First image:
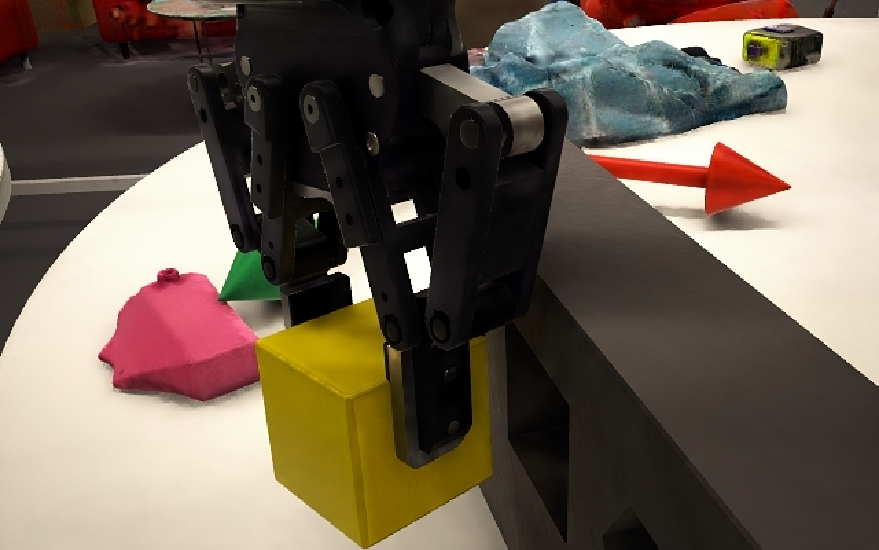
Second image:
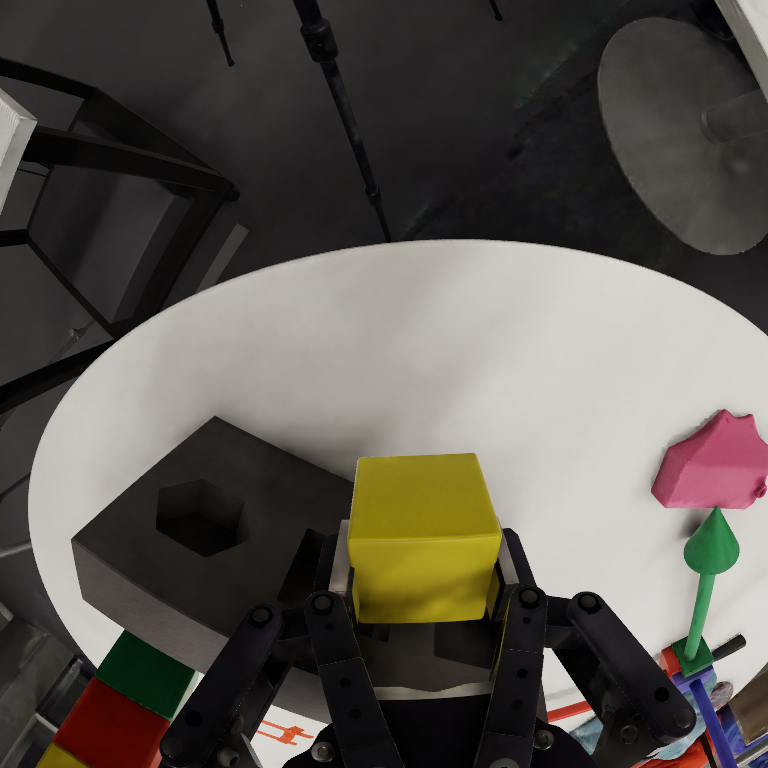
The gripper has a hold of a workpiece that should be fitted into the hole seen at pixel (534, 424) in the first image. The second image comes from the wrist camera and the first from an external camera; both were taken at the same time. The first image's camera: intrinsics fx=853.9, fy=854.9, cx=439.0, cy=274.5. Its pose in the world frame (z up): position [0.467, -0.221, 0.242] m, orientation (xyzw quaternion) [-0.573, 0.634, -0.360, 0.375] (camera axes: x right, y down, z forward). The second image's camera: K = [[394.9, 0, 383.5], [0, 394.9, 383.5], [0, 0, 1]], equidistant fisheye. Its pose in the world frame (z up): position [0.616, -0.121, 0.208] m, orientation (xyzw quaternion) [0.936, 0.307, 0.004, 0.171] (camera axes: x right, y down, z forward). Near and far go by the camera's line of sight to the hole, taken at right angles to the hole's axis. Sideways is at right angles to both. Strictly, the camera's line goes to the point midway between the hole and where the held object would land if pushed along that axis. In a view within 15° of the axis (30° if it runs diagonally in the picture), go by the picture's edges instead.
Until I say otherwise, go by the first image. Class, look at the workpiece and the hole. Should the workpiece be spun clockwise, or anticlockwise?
clockwise

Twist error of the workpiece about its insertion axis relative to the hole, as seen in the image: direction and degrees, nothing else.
counterclockwise 6°

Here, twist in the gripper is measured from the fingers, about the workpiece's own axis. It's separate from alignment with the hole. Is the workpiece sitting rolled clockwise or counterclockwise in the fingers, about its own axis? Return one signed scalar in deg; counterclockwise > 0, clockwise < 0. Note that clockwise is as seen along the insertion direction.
0

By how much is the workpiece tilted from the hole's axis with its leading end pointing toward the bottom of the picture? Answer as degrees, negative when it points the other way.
-12

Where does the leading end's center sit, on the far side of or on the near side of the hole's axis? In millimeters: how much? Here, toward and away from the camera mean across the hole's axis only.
Far side, 20.1 mm

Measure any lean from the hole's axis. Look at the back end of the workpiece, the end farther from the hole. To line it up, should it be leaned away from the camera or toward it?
Away

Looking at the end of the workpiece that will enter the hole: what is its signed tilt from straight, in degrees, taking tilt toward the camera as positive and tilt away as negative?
-23°
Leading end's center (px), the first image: (439, 381)
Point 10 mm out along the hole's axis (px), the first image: (503, 431)
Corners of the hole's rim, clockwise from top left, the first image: (504, 310), (570, 405), (567, 547), (507, 439)
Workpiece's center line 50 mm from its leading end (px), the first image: (307, 443)
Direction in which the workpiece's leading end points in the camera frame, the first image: [0.76, -0.28, 0.59]
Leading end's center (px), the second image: (418, 578)
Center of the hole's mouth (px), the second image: (344, 581)
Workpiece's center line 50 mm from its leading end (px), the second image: (421, 491)
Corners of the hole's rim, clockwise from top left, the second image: (308, 526), (398, 564), (388, 643), (275, 599)
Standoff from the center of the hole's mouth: 21.8 mm
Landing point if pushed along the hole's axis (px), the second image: (397, 605)
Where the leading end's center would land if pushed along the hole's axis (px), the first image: (504, 368)

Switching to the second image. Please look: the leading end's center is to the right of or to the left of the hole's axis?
Right
